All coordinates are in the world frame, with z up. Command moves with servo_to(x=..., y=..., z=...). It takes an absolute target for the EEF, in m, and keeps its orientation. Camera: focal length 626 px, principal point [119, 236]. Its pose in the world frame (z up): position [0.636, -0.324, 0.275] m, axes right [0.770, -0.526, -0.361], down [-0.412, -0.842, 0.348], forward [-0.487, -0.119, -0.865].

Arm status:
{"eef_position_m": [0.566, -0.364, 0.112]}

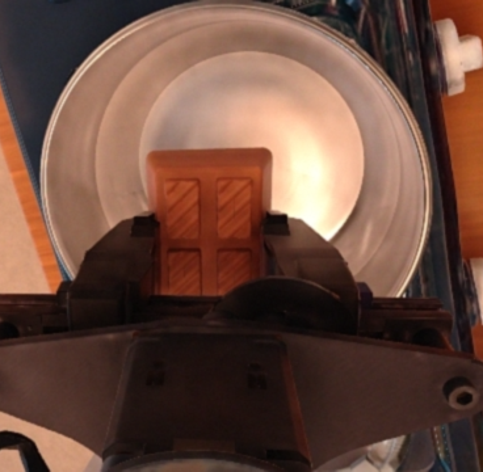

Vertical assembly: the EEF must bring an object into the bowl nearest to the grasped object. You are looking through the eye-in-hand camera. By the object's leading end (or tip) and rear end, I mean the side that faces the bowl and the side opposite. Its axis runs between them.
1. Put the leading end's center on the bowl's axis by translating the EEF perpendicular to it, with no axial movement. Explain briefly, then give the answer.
Now at [0.566, -0.364, 0.112]
Move by [0.007, 0.012, 0.000]
x: 0.566 + 0.007 = 0.573
y: -0.364 + 0.012 = -0.352
z: 0.112 + 0.000 = 0.112
So: servo_to(x=0.573, y=-0.352, z=0.112)
